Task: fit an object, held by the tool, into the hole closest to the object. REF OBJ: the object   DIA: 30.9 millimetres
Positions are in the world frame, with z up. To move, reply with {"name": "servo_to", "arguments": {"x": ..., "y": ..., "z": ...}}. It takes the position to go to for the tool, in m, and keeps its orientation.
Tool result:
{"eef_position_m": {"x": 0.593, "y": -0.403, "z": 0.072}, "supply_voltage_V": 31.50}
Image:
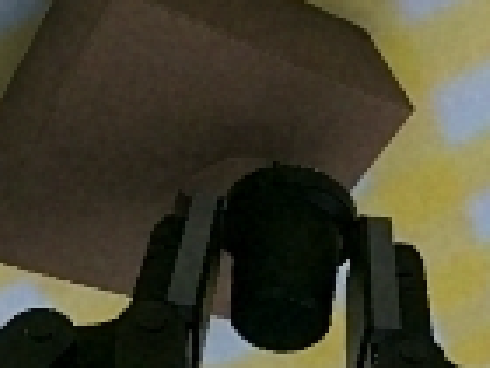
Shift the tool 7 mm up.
{"name": "servo_to", "arguments": {"x": 0.593, "y": -0.403, "z": 0.079}}
